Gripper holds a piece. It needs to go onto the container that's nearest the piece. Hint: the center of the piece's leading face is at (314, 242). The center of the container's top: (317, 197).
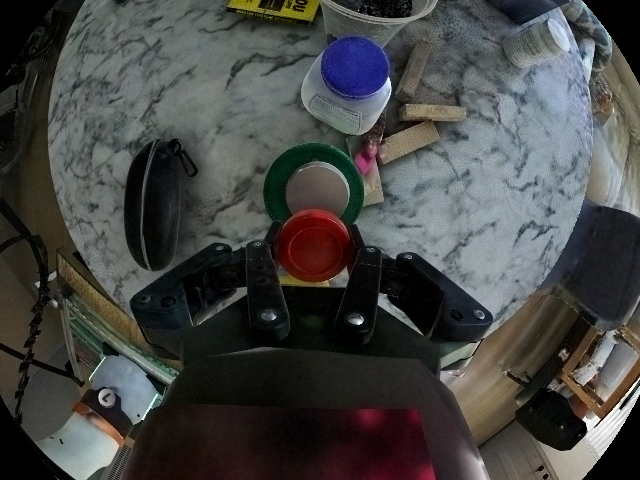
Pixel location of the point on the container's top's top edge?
(317, 165)
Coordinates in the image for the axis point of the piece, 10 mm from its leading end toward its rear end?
(313, 249)
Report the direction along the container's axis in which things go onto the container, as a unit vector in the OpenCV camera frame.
[0.00, -0.31, 0.95]
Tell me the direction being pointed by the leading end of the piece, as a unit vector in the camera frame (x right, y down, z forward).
[0.00, -0.39, 0.92]
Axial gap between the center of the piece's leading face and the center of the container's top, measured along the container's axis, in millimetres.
Can't tell exactly from nearly end-on: roughly 0 to 15 mm. A side view would help.
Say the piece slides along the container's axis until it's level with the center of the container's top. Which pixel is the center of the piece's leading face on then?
(314, 238)
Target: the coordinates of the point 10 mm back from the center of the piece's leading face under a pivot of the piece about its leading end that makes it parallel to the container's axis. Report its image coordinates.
(313, 247)
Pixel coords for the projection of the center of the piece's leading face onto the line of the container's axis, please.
(317, 199)
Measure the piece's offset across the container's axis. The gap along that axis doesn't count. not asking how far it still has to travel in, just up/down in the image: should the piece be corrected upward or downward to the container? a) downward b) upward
b
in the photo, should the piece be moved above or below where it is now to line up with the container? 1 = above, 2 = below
1
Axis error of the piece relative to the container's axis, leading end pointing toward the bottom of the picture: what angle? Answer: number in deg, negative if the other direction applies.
-5
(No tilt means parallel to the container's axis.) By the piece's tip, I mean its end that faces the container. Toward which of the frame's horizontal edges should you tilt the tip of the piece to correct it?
Toward the bottom edge
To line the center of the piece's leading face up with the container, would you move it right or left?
Right
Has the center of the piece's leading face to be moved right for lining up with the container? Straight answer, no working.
Yes
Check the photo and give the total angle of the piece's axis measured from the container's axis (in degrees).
5°
